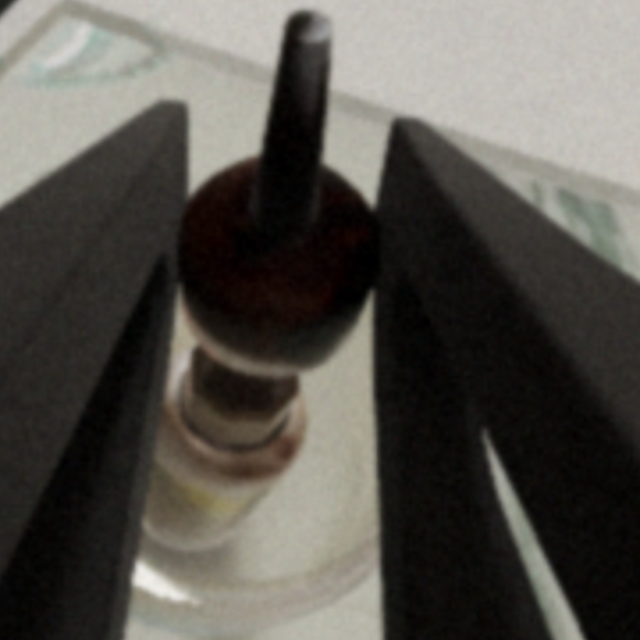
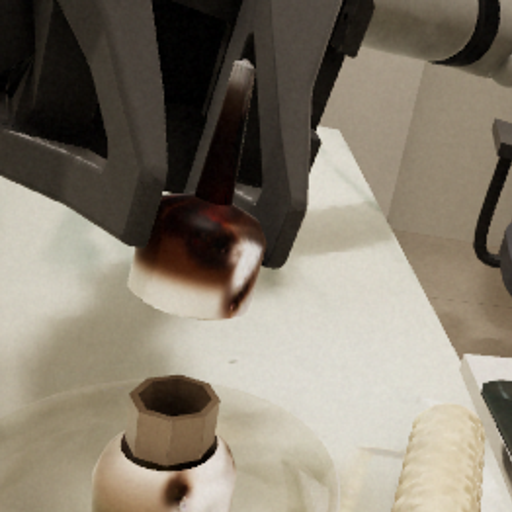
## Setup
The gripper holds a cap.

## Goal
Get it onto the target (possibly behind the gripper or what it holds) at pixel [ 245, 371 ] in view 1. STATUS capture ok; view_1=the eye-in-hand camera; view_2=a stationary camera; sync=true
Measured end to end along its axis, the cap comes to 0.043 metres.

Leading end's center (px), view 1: [271, 298]
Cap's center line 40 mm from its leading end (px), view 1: [305, 48]
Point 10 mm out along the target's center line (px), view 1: [258, 340]
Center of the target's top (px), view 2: [175, 396]
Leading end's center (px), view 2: [189, 300]
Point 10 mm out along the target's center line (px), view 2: [181, 352]
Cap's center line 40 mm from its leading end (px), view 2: [242, 79]
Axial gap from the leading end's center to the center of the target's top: 20.9 mm
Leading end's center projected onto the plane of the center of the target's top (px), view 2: [177, 396]
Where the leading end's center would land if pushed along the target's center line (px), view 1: [243, 372]

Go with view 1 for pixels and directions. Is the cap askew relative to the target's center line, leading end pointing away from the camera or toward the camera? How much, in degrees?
Away, 6.9 degrees

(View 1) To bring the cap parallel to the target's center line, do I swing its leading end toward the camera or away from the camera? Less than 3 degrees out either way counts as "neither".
Toward

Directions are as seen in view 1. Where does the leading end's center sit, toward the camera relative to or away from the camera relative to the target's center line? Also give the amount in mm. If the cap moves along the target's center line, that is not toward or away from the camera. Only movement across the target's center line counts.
Toward, 0.2 mm

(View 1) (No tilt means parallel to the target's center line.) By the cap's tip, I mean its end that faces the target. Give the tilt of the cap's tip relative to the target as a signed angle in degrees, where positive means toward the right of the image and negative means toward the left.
+5.1°

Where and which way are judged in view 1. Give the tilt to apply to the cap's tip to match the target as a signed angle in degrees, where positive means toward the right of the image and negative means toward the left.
-5.1°

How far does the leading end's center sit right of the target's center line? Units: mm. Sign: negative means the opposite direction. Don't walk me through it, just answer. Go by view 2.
0.3

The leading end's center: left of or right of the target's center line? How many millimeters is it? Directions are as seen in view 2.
Right, 0.3 mm
